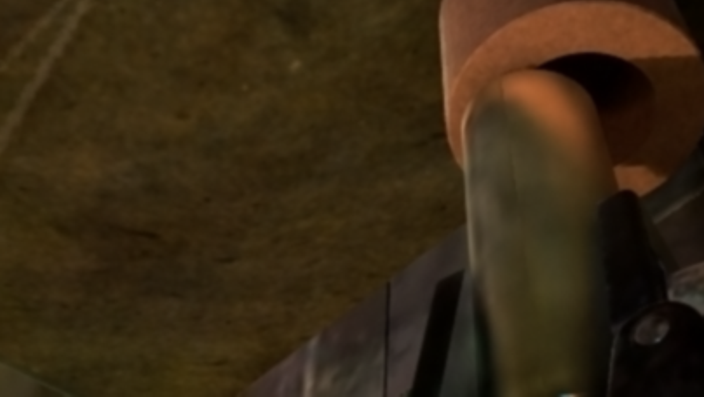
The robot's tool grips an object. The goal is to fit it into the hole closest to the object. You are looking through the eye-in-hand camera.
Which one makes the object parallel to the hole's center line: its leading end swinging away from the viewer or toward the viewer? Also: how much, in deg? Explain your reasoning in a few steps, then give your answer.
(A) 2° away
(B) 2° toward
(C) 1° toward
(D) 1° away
If it were straight, the object would be seen about 39° from end-on
It's seen about 37° from end-on
Its back end leans 39 - 37 = 2° toward the viewer, so its leading end points away from the viewer
Answer: B
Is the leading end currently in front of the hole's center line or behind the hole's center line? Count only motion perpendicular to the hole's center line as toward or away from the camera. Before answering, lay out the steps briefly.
Leading end at [529, 124], hole at [580, 117]
Gap along the axis ≈ 1.4 mm
Pushed straight in, it lands at [528, 120]
Its miss has a component of 9.2 px toward the viewer
Scale that way ≈ 3.66 px/mm
Offset = 9.2 / 3.66 = 2.5 mm
Answer: In front
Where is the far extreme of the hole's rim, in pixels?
[593, 175]
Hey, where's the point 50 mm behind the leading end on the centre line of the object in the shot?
[560, 306]
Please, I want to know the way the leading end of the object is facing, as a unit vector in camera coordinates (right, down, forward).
[-0.07, -0.50, 0.86]
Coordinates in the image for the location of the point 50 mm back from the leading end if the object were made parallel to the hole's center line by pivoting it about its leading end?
[566, 310]
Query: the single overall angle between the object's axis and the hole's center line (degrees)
2°
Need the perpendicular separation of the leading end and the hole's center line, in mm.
11.3 mm
